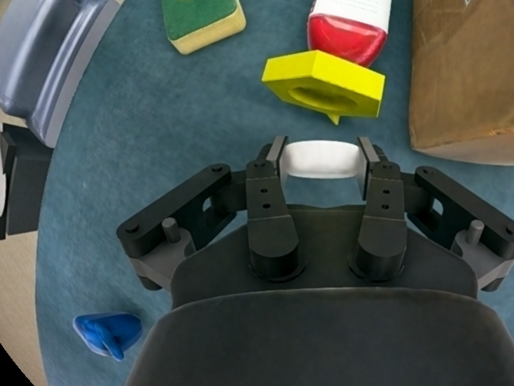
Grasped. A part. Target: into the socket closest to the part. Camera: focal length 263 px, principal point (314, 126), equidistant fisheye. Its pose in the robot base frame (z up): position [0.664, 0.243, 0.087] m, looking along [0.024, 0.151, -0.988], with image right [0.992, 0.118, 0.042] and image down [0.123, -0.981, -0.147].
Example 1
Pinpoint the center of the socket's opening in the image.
(323, 100)

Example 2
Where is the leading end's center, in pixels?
(322, 148)

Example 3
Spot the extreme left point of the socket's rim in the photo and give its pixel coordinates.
(288, 92)

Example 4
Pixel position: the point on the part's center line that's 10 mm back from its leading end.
(322, 166)

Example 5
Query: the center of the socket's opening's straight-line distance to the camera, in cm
15.5 cm

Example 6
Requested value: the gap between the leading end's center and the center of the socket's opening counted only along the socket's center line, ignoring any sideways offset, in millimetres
28.1

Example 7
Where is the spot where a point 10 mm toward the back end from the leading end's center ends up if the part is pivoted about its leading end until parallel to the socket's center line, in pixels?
(318, 166)

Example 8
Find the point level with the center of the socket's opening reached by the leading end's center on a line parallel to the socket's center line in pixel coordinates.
(333, 101)

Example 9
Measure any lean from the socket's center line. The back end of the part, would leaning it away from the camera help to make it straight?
Yes

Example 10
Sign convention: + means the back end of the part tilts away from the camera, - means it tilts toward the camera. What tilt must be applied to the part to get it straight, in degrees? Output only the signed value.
+7

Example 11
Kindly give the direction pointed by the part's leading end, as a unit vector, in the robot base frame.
[-0.08, 0.99, -0.13]

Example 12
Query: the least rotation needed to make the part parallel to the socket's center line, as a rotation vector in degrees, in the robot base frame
[8, -1, -11]

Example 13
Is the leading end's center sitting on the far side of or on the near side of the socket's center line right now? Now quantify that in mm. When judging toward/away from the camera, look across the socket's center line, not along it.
Can't tell exactly from this view: somewhere between 11.0 mm to the near side and 0.0 mm. I'd look again from closer, or from another side.

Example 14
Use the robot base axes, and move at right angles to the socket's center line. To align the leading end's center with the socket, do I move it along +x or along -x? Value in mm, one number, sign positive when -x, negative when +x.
5.4

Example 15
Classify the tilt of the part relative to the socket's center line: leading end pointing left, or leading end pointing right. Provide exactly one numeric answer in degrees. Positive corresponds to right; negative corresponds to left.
-11

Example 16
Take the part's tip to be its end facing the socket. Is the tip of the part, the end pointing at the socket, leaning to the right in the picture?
No

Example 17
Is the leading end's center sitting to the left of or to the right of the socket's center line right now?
right

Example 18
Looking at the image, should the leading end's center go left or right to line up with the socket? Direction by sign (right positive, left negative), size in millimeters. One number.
-5.5
